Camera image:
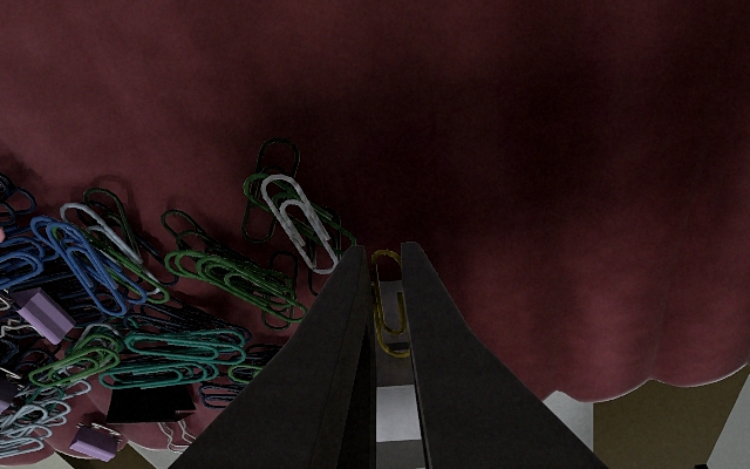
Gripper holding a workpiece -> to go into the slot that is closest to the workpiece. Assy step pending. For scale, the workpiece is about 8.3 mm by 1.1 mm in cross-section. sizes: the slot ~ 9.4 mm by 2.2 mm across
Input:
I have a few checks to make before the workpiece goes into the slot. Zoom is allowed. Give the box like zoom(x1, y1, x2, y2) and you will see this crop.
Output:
zoom(320, 230, 480, 390)
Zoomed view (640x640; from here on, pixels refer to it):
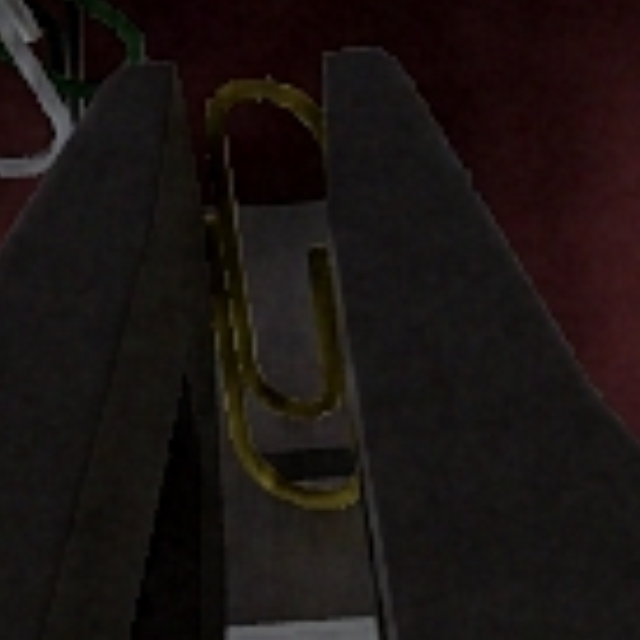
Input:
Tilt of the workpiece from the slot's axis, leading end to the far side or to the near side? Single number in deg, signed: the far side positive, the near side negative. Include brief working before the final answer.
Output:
Leading end at x=308, y=504
20 mm back along its center line: x=273, y=230
If it were straight, that would be at x=281, y=255
The difference has a component of 27.0 px to the far side
At about 14.74 px/mm, that's 27.0 / 14.74 = 1.8 mm
Its tail end leans asin(1.8 / 20) = 5° that way, so its leading end points to the near side
Final answer: -5
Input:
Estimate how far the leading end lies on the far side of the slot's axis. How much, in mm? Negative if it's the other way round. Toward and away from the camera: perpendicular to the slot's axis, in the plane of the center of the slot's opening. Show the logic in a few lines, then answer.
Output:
Leading end at x=308, y=504, slot at x=338, y=462
Gap along the axis ≈ 0.7 mm
Pushed straight in, it lands at x=309, y=512
Its miss has a component of 47.3 px to the near side
Scale that way ≈ 14.61 px/mm
Offset = 47.3 / 14.61 = 3.2 mm
Final answer: -3.2
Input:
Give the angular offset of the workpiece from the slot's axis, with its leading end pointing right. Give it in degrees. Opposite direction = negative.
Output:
1
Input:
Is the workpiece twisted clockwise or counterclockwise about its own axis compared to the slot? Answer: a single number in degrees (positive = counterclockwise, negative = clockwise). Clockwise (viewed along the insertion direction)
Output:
-23
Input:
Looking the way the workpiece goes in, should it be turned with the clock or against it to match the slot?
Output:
Against it
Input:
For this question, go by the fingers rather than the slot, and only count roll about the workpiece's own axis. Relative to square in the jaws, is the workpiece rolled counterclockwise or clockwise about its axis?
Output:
clockwise
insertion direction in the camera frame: [0.10, 0.76, 0.65]
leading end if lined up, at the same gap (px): x=337, y=454
